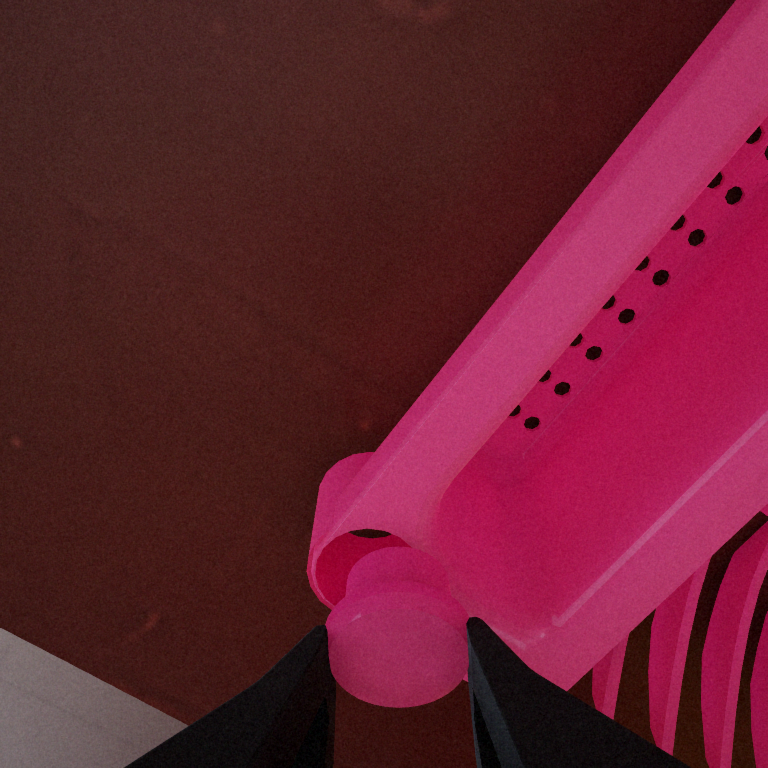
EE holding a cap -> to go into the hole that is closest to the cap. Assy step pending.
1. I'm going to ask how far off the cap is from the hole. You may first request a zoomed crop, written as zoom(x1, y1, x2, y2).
zoom(240, 450, 520, 730)
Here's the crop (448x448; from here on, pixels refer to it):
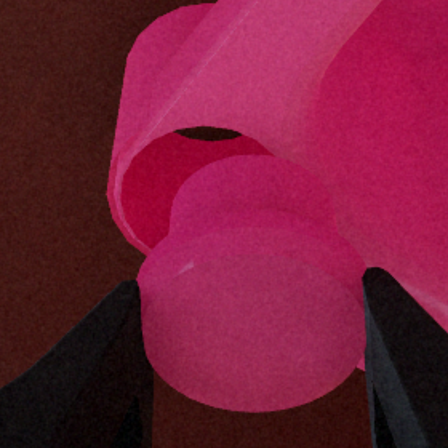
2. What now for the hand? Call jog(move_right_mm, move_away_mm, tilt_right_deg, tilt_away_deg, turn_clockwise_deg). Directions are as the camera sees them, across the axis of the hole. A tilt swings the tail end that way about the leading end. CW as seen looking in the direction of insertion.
jog(-6.5, 2.3, 0, -6, 0)
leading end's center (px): (252, 217)
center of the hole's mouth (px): (205, 198)
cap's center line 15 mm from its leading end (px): (253, 304)
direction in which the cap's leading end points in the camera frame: [0.01, -0.49, 0.87]
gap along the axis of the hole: 7 mm
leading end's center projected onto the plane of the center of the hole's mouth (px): (252, 185)
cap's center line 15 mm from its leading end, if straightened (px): (254, 295)
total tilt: 6 degrees
